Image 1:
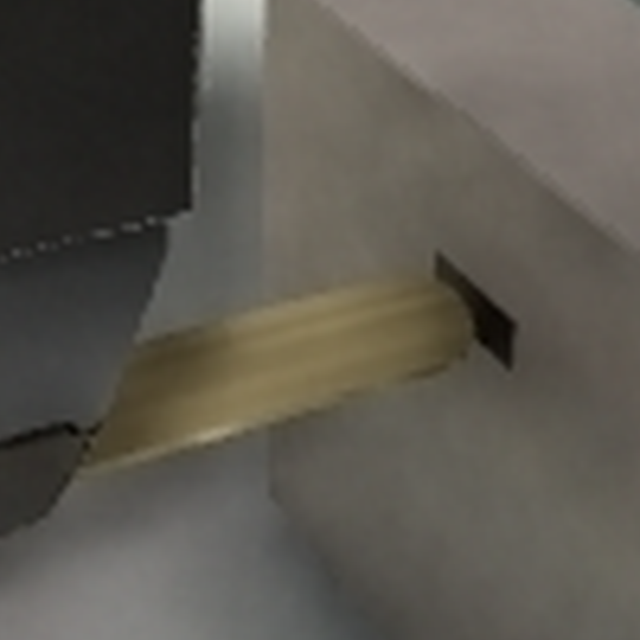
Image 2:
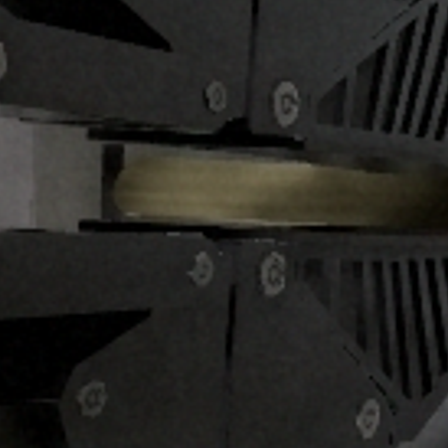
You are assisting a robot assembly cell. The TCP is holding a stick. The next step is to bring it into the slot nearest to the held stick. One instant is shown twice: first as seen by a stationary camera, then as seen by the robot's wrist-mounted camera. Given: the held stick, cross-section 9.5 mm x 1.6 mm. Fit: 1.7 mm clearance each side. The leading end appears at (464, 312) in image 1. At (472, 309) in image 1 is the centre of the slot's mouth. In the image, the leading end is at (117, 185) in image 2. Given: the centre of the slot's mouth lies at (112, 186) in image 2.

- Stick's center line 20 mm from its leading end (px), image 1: (252, 368)
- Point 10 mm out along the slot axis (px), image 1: (370, 340)
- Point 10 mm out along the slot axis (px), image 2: (175, 189)
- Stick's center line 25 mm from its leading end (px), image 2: (271, 193)
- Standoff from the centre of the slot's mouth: 1.0 mm
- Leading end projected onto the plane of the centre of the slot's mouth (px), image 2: (111, 185)
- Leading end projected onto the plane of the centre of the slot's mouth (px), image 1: (473, 309)
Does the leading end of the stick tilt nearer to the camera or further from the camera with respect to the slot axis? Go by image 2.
Further
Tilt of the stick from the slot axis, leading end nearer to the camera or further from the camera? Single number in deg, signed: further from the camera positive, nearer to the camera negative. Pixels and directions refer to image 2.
+2.4
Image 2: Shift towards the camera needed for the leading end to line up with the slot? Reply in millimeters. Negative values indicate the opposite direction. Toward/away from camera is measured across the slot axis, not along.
-0.1
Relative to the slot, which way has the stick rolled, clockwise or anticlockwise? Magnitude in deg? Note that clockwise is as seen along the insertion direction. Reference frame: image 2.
22.3° clockwise
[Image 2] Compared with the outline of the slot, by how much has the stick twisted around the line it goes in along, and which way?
Clockwise, 22.3°.
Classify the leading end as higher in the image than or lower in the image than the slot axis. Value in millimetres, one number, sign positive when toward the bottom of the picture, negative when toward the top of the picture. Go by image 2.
-0.1
